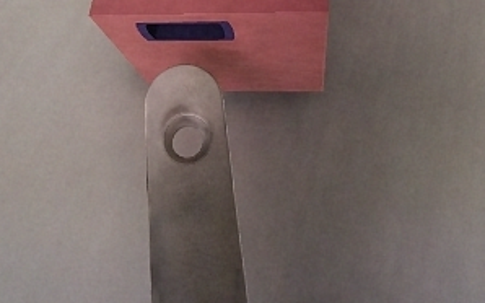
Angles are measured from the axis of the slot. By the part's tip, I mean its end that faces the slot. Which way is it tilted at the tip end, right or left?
left

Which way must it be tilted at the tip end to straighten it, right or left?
right

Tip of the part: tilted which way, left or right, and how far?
11° to the left

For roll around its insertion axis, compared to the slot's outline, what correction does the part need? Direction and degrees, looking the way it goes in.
Counterclockwise 11°
